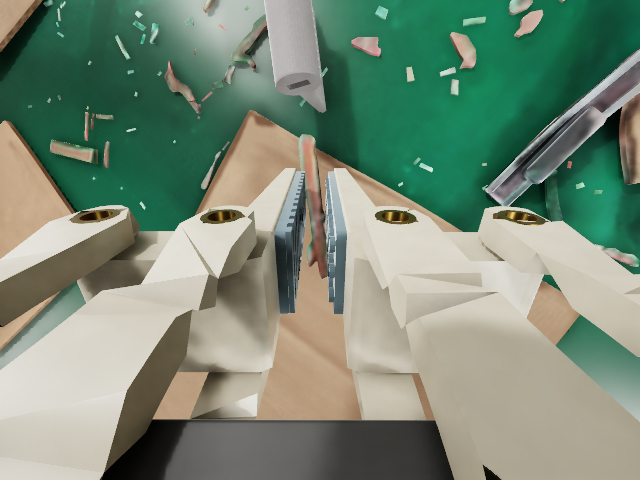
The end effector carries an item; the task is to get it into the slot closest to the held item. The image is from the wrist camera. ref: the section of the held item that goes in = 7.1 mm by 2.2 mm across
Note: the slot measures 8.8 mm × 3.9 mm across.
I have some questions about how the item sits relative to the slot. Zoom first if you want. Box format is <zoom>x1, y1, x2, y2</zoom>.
<zoom>220, 20, 390, 190</zoom>
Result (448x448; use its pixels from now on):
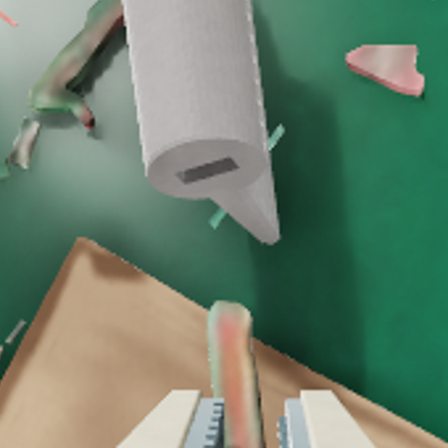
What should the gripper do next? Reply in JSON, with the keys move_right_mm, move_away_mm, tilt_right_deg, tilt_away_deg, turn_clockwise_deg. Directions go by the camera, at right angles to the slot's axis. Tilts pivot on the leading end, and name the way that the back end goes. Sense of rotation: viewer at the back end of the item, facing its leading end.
{"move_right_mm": -0.2, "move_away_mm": -3.8, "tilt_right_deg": 0, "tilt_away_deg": 15, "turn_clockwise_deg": -9}
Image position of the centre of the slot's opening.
(207, 171)
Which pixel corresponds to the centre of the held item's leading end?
(225, 302)
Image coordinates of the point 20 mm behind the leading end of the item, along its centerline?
(240, 424)
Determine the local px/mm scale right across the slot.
6.8
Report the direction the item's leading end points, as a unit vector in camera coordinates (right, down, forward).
[-0.12, -0.97, 0.20]
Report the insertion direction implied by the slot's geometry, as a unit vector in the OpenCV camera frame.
[-0.13, -0.99, -0.06]
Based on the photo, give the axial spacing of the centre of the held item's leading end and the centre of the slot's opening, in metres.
0.0178 m
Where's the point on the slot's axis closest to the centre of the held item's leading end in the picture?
(223, 294)
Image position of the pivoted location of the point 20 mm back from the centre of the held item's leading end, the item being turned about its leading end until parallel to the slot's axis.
(242, 433)
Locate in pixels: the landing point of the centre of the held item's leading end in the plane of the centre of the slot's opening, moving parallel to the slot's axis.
(209, 183)
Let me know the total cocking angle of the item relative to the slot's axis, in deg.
15°
